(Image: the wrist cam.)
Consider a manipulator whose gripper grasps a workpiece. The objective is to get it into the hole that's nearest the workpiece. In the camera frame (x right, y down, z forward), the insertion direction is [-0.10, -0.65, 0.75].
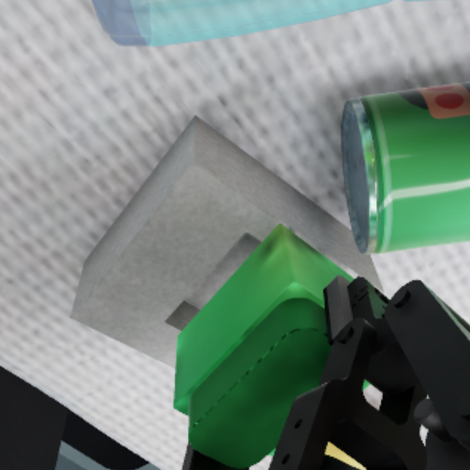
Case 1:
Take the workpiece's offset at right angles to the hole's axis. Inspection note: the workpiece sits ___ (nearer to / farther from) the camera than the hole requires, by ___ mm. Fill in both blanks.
Nearer to, 29 mm
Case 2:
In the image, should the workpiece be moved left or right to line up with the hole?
Left
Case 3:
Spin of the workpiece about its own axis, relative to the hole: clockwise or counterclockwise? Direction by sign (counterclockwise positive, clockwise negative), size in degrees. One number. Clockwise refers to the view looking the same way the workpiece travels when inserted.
-1.0
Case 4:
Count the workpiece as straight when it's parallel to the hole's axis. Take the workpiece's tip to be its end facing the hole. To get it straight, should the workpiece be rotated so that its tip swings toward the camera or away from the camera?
Toward the camera
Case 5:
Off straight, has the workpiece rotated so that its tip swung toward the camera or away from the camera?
Away from the camera
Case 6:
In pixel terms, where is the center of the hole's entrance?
[256, 310]
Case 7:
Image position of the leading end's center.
[287, 324]
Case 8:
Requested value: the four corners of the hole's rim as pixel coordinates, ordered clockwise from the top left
[246, 231], [349, 299], [265, 374], [163, 321]
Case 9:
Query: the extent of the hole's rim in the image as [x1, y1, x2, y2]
[163, 231, 349, 374]
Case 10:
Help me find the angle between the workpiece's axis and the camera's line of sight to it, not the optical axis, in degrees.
35.6°
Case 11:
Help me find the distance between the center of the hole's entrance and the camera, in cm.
28.9 cm
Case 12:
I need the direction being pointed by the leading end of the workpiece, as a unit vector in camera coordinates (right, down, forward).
[-0.11, -0.57, 0.82]
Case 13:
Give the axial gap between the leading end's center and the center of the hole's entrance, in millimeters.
45 mm
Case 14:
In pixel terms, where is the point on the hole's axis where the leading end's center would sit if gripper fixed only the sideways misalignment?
[264, 378]
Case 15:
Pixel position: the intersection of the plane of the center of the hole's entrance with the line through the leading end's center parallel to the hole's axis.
[276, 258]
